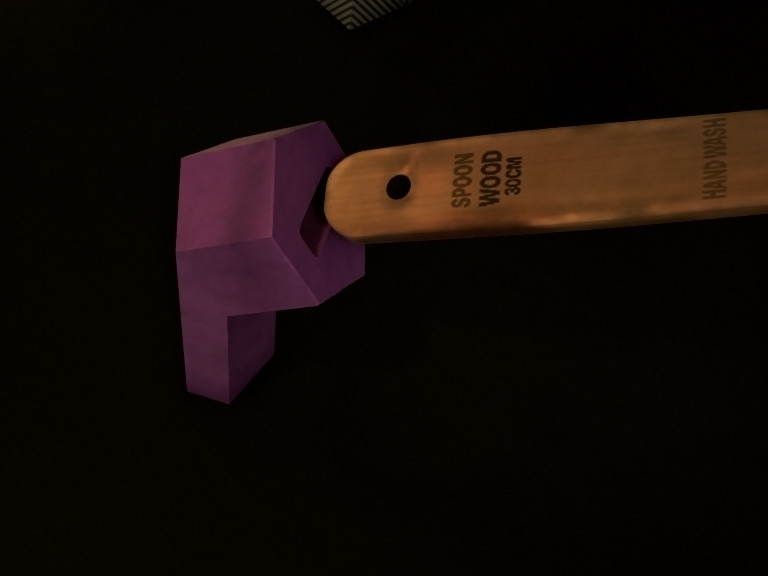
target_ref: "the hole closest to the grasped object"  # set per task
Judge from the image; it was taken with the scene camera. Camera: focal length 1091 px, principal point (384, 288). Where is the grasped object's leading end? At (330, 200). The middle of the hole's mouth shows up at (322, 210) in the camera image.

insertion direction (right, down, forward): [-0.86, 0.10, 0.49]

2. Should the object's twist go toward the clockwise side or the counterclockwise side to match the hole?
clockwise

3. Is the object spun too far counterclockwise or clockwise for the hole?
Counterclockwise

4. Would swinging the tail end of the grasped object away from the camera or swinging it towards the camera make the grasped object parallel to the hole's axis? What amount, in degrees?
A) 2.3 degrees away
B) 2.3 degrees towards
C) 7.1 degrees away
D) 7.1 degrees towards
B

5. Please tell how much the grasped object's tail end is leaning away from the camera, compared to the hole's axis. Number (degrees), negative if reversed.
2.3

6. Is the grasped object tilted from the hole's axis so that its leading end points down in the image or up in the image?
up

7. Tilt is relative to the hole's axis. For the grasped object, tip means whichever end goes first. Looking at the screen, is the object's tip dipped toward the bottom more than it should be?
No
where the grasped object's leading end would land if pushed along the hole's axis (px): (325, 201)
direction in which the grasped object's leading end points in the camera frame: [-0.89, 0.05, 0.45]

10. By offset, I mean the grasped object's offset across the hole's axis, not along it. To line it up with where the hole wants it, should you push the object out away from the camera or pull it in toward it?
Pull in

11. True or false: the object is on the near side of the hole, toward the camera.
False
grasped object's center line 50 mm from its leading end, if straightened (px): (526, 167)
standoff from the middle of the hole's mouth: 1.3 mm
